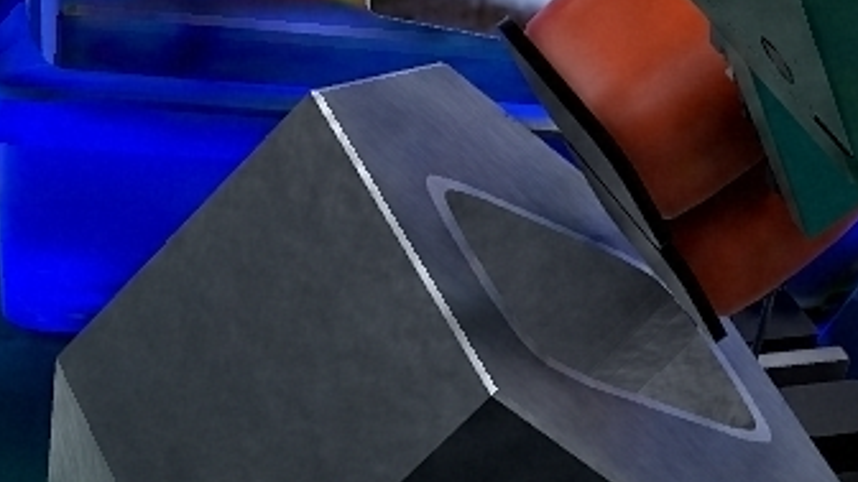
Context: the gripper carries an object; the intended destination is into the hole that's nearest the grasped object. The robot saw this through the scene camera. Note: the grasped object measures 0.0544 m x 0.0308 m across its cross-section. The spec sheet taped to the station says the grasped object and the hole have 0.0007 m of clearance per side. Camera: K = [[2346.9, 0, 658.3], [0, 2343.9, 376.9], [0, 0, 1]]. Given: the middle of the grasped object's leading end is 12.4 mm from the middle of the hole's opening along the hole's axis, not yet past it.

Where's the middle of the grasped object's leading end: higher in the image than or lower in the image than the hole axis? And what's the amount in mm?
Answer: Higher, 11.2 mm
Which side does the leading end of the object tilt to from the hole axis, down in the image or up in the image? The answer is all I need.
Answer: Up
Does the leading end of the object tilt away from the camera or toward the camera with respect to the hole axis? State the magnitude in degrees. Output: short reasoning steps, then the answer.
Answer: If it were straight, the object would be seen about 75° from end-on
It's seen about 94° from end-on
Its tail end leans 94 - 75 = 19° away from the camera, so its leading end points toward the camera
So: Toward, 19°
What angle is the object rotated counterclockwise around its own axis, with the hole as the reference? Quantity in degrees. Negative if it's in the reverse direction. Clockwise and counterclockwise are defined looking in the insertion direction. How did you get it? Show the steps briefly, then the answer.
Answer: Across its leading end, its midline runs from (551,122) to (671,266)
Matched to the hole, that would run from (551,122) to (671,266)
So it's rolled about 0°
So: 0
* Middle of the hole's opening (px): (607,314)
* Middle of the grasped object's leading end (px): (610,192)
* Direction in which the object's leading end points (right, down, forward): [-0.80, 0.60, -0.04]
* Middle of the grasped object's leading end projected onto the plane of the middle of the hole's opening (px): (544,256)
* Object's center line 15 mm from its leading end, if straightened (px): (691,113)
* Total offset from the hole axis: 11.5 mm
